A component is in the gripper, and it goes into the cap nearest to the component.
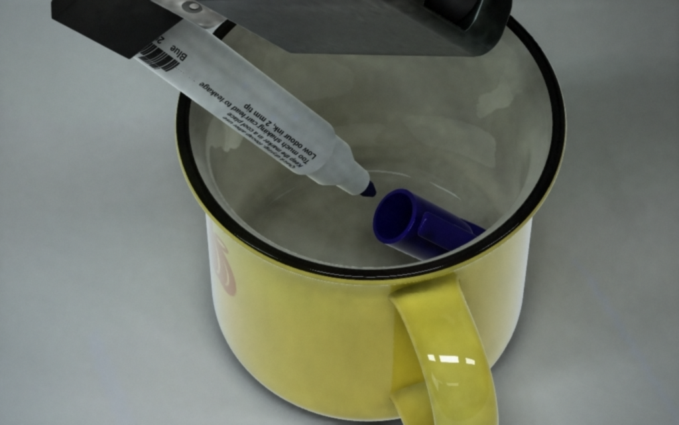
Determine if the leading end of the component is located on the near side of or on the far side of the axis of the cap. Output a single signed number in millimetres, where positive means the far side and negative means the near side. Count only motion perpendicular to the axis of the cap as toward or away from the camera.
-6.4

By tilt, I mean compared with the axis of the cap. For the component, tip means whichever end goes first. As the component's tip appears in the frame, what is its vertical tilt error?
Tip tilted down

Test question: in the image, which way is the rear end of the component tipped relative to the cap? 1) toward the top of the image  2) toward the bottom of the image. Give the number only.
1

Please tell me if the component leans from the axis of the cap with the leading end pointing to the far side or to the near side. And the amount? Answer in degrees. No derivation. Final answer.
far side, 5°

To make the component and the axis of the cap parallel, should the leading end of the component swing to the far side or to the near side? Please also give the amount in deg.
near side, 5°

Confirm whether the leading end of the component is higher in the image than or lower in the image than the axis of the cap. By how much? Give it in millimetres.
higher, 2.8 mm

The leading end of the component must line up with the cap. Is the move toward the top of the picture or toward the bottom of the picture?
down
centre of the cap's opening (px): (393, 215)
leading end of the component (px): (374, 194)
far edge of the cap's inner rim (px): (379, 208)
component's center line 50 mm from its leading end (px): (258, 108)
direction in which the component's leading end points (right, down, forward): [0.57, 0.40, 0.72]
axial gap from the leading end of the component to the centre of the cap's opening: 15.6 mm
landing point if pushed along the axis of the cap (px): (413, 213)
